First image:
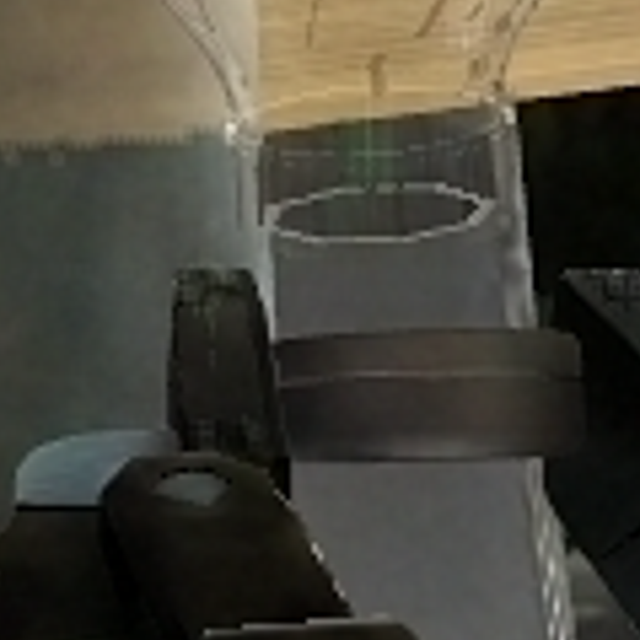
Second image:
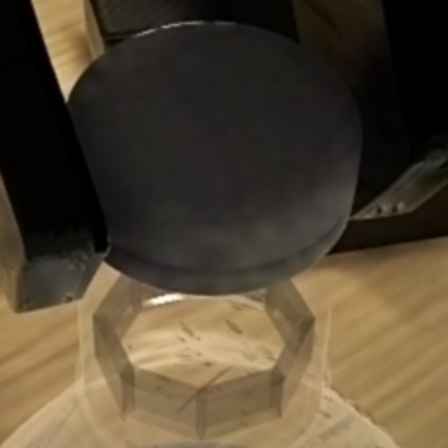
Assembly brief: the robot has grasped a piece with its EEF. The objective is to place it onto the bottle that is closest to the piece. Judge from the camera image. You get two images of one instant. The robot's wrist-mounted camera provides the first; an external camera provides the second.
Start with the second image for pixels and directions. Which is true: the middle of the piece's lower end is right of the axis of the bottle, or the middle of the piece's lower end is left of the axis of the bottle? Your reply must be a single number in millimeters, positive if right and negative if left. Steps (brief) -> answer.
Leading end at (206, 188), bottle at (203, 316)
Gap along the axis ≈ 11.9 mm
Pushed straight on, it lands at (204, 283)
Its miss has a component of 0.1 px right
Scale that way ≈ 10.33 px/mm
Offset = 0.1 / 10.33 = 0.0 mm
=> 0.0
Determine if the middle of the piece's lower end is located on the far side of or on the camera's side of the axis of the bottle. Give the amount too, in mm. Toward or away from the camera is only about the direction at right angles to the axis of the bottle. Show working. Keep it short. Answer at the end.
The second image: leading end at (206, 188), bottle at (203, 316)
The first image: leading end at (415, 341), bottle at (375, 215)
Let g be the gap along the axis, d the offset away from the second image's camera, and s the offset to the right in the second image
s ≈ 0.0 mm
In the second image it looks 11.7 mm out along the axis: 0.71 g + 0.71 d = 11.7
In the first image it looks 10.6 mm out along the axis: 0.97 g - 0.21 d + 0.13 s = 10.6
Solving: g = 11.9 mm, d = 4.6 mm
=> Far side, 4.6 mm
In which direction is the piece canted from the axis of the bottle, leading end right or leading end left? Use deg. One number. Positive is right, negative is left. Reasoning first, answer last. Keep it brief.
Leading end at (206, 188)
10 mm back along its center line: (212, 106)
If it were straight, that would be at (207, 98)
The difference has a component of 5.0 px right
At about 11.7 px/mm, that's 5.0 / 11.7 = 0.4 mm
Its back end leans asin(0.4 / 10) = 2° that way, so its leading end points left
=> -2
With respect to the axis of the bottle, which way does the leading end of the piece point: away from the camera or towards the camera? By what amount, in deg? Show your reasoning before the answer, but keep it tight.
Leading end at (206, 188)
10 mm back along its center line: (212, 106)
If it were straight, that would be at (207, 98)
The difference has a component of 7.3 px towards the camera
At about 6.99 px/mm, that's 7.3 / 6.99 = 1.0 mm
Its back end leans asin(1.0 / 10) = 6° that way, so its leading end points away from the camera
=> Away, 6°
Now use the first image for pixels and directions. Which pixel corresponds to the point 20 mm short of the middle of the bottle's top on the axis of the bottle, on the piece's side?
(394, 447)
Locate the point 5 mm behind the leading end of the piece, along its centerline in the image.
(419, 402)
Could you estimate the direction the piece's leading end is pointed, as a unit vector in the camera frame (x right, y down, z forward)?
[-0.02, -0.97, 0.25]
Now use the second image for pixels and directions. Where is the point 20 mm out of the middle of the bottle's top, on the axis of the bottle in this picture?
(206, 149)
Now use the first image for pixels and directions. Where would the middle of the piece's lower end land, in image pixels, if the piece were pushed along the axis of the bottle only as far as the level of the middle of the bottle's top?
(403, 202)
